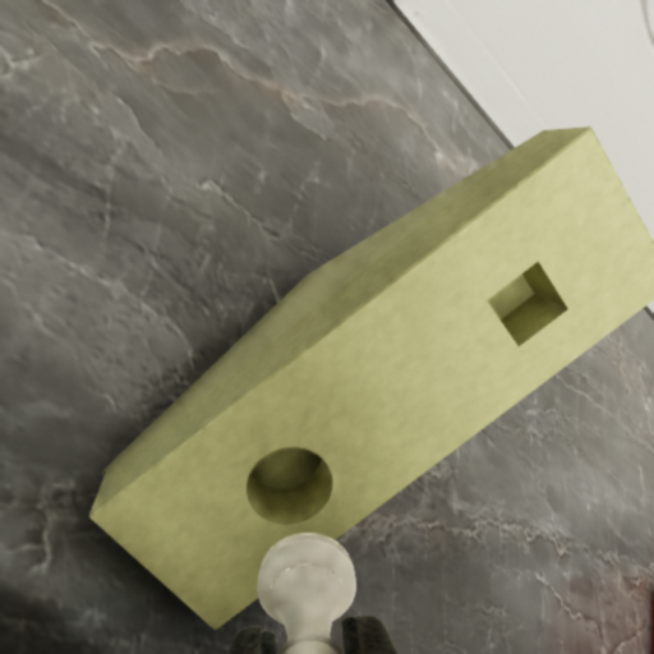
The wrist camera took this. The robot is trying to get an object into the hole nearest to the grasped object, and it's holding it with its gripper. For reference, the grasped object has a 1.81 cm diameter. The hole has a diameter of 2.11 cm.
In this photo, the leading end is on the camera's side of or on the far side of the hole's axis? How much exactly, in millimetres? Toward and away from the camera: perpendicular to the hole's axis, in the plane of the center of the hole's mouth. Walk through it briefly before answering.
Leading end at (306, 570), hole at (290, 486)
Gap along the axis ≈ 34.0 mm
Pushed straight in, it lands at (289, 479)
Its miss has a component of 7.3 px towards the camera
Scale that way ≈ 3.63 px/mm
Offset = 7.3 / 3.63 = 2.0 mm
Final answer: Camera's side, 2.0 mm

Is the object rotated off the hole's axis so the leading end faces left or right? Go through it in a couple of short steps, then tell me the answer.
Leading end at (306, 570)
10 mm back along its center line: (307, 609)
If it were straight, that would be at (313, 608)
The difference has a component of 5.5 px left
At about 5.79 px/mm, that's 5.5 / 5.79 = 0.9 mm
Its tail end leans asin(0.9 / 10) = 5° that way, so its leading end points right
Final answer: Right

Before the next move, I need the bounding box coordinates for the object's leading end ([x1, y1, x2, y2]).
[259, 530, 353, 610]

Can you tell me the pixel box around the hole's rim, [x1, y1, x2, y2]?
[246, 447, 332, 524]

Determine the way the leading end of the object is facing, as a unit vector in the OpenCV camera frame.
[-0.06, -0.28, 0.96]

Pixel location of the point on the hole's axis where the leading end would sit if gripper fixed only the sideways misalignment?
(306, 579)

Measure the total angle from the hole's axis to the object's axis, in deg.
6°

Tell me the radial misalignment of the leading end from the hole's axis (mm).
2.0 mm
